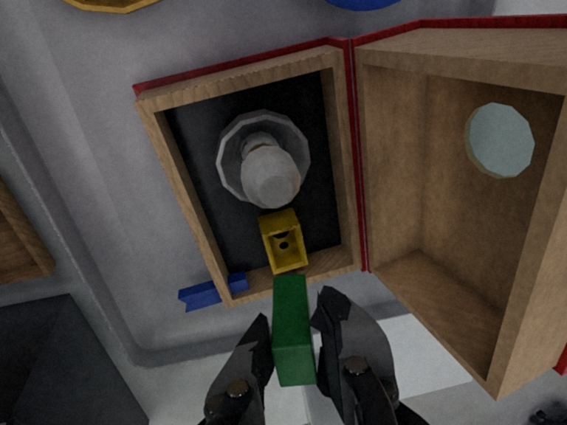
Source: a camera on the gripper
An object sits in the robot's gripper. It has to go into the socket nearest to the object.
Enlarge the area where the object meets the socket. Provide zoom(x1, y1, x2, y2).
zoom(190, 160, 440, 410)
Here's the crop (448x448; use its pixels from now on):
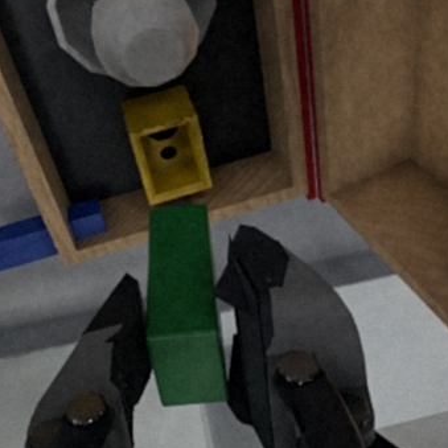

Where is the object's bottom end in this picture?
(182, 222)

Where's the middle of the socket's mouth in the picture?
(172, 162)

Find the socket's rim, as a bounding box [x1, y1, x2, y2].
[136, 121, 206, 200]

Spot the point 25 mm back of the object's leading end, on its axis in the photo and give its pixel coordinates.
(184, 278)

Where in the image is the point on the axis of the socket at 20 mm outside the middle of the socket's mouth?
(183, 195)

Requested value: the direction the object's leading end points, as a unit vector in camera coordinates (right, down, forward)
[-0.01, -0.49, 0.87]

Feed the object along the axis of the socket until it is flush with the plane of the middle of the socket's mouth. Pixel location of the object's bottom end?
(163, 162)

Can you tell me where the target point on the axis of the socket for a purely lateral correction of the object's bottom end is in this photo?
(193, 222)

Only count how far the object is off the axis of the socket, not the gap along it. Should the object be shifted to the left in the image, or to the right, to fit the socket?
It should be shifted to the right.

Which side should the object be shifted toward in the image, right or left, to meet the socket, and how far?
Right, 3.5 mm

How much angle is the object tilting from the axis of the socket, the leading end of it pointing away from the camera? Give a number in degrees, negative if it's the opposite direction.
5.0

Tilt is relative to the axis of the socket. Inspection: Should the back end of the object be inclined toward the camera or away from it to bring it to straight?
The back end should be inclined 5.0° away from the camera.

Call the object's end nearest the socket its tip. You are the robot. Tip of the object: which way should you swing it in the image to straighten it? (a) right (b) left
b

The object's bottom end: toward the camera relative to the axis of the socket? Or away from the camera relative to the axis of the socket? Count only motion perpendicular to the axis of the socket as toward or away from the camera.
Toward

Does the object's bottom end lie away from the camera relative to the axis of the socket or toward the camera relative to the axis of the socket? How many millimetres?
1.6 mm toward

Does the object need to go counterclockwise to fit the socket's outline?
Yes

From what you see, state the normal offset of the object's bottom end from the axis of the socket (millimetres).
3.8
